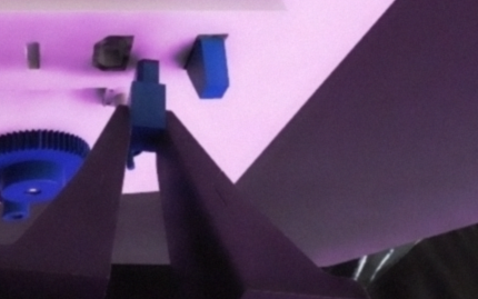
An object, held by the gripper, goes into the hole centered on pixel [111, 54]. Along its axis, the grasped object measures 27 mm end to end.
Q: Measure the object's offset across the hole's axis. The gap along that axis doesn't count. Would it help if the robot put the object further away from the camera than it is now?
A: No
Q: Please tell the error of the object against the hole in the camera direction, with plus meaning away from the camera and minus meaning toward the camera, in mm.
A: +6 mm
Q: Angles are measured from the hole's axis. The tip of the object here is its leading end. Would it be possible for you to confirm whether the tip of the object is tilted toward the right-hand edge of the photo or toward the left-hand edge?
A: It is tilted toward the right-hand edge.
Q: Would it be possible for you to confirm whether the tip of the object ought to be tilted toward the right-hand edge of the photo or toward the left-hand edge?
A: It ought to be tilted toward the left-hand edge.
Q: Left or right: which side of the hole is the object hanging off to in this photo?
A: right
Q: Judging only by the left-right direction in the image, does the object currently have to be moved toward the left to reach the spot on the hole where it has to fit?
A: Yes
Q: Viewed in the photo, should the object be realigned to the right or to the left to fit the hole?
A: Left
